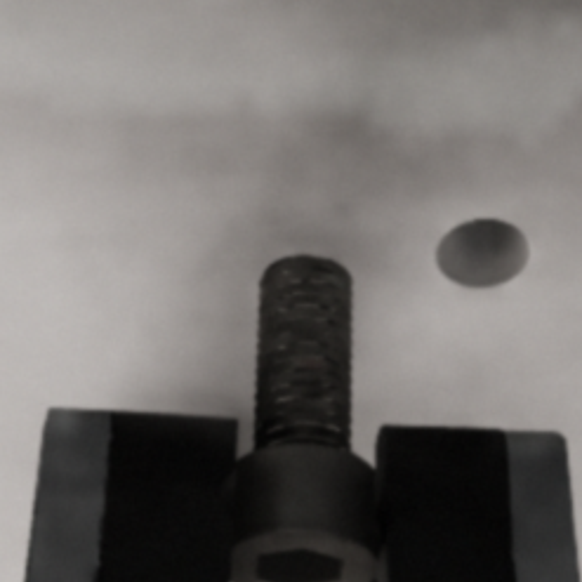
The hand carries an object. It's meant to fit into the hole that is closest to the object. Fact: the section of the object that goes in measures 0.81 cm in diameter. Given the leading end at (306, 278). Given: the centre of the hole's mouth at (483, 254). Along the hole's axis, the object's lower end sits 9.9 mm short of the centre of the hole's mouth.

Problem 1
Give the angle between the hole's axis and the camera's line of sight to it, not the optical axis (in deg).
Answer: 43.7
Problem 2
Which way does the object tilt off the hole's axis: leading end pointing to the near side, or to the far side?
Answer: near side
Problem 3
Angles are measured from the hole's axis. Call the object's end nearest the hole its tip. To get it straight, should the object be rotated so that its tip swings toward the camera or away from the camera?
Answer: Away from the camera
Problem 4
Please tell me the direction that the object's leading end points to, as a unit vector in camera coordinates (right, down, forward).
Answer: [-0.03, -0.81, 0.58]
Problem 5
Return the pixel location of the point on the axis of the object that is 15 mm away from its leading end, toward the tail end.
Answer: (303, 424)
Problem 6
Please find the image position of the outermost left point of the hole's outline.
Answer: (437, 256)
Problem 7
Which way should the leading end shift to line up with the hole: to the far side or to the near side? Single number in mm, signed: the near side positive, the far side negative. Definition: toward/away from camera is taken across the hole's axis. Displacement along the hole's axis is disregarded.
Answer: -8
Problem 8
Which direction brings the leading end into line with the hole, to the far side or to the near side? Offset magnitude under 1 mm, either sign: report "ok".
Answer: far side
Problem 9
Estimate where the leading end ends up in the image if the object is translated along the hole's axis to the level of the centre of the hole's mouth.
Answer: (306, 204)
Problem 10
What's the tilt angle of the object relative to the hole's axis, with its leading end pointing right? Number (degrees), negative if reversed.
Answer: +1.4
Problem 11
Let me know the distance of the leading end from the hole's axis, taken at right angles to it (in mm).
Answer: 18
